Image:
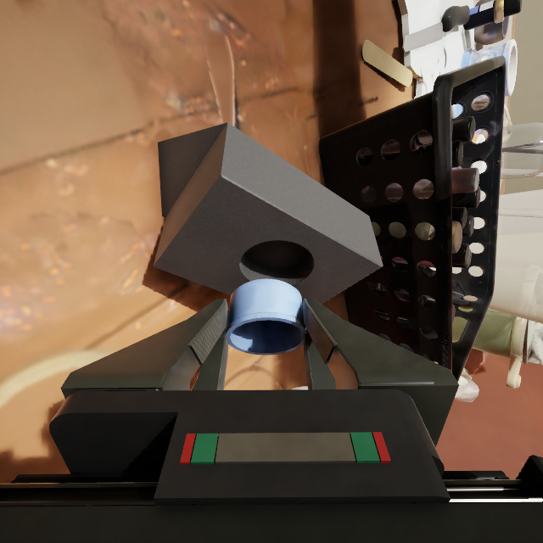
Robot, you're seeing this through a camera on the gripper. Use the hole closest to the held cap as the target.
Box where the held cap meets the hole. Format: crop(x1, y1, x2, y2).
crop(190, 210, 340, 360)
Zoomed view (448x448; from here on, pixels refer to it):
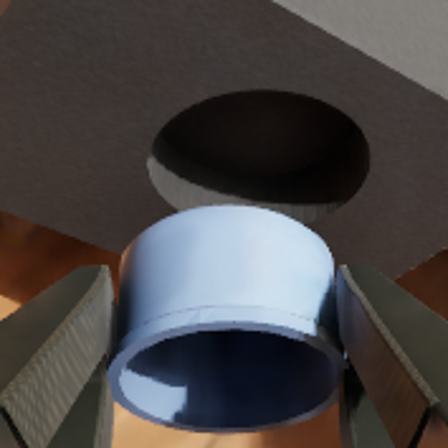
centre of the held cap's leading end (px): (226, 261)
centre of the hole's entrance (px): (259, 166)
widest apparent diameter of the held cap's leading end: 205 px
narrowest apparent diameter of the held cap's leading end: 115 px
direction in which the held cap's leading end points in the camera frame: [-0.02, -0.79, 0.61]

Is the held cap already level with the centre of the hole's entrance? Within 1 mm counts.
no
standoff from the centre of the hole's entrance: 15.3 mm
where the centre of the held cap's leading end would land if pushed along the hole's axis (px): (226, 180)

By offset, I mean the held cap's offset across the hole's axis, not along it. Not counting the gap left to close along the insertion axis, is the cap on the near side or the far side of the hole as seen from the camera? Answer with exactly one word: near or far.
far

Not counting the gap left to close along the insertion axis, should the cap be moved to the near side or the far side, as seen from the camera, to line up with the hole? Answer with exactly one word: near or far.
near
